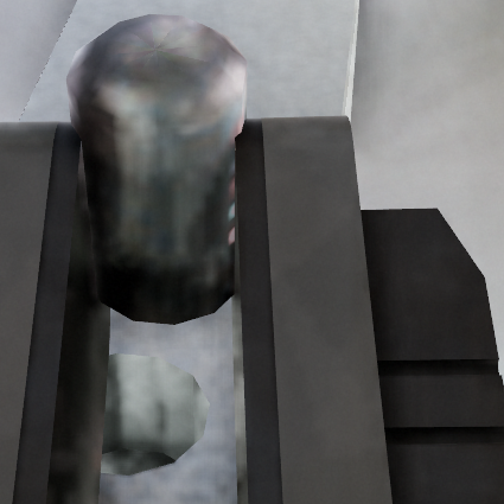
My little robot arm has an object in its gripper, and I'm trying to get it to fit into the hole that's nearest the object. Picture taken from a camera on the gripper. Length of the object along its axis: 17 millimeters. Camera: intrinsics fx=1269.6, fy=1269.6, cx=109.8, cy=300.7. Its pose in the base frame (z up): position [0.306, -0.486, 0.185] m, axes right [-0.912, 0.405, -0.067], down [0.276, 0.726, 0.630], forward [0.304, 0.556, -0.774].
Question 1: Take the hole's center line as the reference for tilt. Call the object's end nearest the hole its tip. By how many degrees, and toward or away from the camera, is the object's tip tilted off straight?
7 degrees, away from the camera.
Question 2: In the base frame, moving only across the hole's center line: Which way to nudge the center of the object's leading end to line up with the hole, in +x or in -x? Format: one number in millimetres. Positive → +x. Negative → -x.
3
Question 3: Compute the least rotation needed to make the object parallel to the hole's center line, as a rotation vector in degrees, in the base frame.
[7, -3, 0]
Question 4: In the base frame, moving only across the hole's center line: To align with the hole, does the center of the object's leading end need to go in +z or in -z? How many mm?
0 mm
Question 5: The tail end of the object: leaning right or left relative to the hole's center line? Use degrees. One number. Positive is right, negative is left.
-1
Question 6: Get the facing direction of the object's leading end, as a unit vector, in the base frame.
[0.35, 0.93, -0.13]
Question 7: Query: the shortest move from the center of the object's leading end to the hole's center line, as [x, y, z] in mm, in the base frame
[3.3, -1.3, 0.3]
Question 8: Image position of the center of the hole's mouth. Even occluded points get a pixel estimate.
[122, 411]
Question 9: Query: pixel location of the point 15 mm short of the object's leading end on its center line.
[157, 81]
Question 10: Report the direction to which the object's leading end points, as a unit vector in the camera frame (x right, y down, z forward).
[0.07, 0.69, 0.72]
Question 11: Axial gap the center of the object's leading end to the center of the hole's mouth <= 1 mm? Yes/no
no
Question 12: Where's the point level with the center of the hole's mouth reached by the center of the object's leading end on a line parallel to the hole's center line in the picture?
[171, 408]
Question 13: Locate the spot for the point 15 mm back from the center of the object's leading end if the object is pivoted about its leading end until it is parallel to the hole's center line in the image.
[159, 63]
